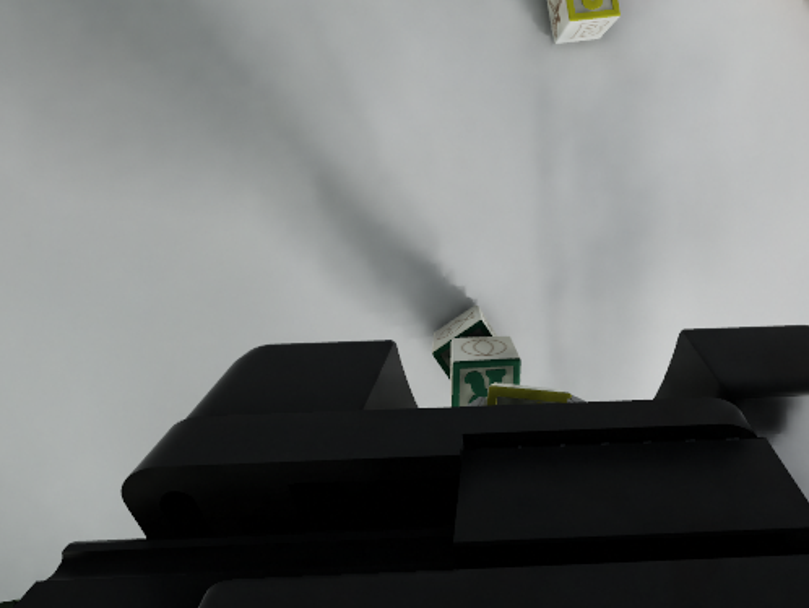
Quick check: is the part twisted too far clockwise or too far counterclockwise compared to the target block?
clockwise
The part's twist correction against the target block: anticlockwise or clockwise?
The twist correction is anticlockwise.
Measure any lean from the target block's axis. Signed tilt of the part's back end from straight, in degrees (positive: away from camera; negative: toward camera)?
-25°
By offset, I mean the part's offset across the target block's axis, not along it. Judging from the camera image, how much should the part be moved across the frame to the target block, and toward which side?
11.7 mm toward the left
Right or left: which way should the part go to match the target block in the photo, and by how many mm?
Left, 11.7 mm
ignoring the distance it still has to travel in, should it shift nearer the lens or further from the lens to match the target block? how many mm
nearer the lens, 11.9 mm
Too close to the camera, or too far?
Too far.
